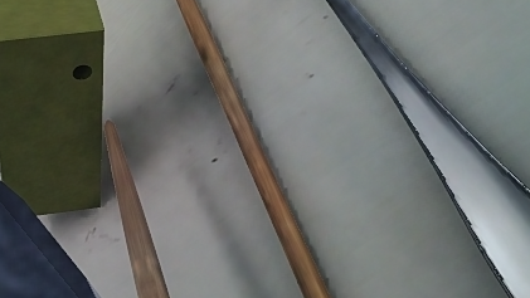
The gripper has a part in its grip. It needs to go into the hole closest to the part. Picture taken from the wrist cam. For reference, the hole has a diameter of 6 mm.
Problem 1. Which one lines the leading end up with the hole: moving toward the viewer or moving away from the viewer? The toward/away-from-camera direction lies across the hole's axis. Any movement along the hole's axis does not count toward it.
toward

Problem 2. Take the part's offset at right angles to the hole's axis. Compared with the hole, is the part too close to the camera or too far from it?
Too far

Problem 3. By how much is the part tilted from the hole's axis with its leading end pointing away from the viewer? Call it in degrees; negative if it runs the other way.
+12

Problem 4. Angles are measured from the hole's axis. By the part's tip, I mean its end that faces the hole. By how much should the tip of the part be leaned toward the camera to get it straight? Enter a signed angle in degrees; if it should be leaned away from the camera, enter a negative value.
12°

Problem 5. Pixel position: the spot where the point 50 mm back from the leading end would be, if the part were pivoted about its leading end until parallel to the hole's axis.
[143, 256]

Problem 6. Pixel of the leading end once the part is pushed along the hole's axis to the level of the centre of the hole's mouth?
[105, 110]

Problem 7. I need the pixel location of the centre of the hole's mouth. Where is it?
[82, 72]

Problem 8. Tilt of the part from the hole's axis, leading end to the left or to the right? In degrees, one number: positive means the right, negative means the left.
0

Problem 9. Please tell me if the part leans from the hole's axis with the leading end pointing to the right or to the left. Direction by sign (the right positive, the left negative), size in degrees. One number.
0

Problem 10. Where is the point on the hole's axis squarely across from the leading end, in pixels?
[85, 83]

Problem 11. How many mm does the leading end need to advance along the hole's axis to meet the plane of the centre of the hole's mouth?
5.0 mm

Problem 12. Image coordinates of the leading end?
[108, 121]

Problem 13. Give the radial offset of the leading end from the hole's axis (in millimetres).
19.2 mm
